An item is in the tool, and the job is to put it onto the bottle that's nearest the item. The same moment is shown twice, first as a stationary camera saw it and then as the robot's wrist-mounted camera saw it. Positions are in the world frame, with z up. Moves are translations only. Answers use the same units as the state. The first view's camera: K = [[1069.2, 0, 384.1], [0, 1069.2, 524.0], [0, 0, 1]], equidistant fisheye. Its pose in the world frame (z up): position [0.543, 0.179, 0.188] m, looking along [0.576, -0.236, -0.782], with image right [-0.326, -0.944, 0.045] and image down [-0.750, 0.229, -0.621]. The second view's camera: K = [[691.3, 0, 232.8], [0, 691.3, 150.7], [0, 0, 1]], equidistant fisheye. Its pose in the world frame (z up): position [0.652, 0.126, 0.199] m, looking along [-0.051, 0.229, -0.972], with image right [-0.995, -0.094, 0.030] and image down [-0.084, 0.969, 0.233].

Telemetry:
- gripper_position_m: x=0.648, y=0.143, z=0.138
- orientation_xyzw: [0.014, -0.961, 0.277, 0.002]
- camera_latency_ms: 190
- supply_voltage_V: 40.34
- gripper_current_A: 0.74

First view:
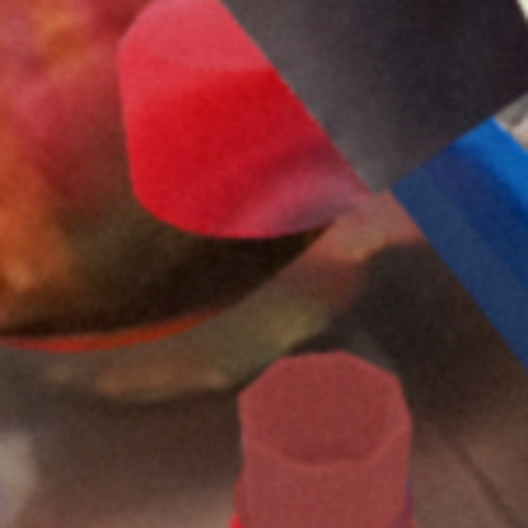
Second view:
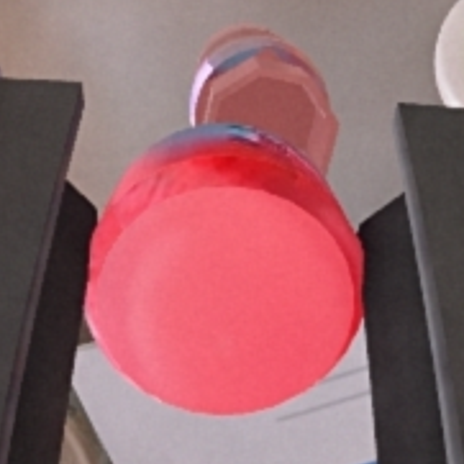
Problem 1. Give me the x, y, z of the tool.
x=0.648, y=0.143, z=0.138
